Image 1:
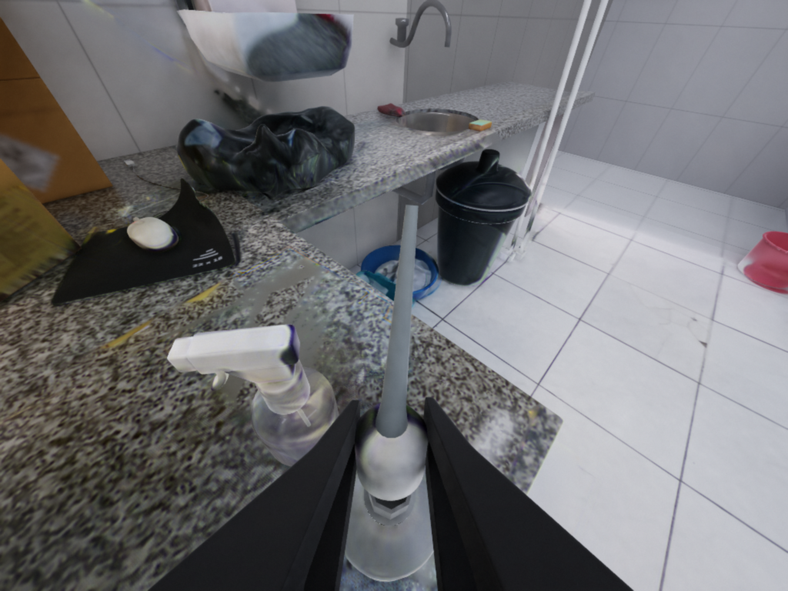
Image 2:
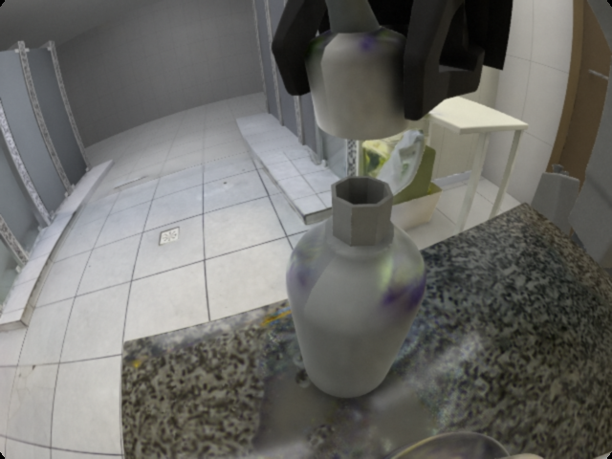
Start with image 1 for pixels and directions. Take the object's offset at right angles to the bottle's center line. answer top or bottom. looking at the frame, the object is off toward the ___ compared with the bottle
top

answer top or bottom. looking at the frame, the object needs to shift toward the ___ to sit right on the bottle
bottom

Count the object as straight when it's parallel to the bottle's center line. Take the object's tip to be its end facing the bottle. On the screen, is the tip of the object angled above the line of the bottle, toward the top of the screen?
No

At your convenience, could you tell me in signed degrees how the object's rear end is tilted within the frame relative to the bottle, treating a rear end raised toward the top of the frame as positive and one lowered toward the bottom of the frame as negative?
+14°

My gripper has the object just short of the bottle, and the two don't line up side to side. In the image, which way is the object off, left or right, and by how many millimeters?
Left, 1 mm

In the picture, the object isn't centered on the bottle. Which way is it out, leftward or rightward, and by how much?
Leftward, 1 mm
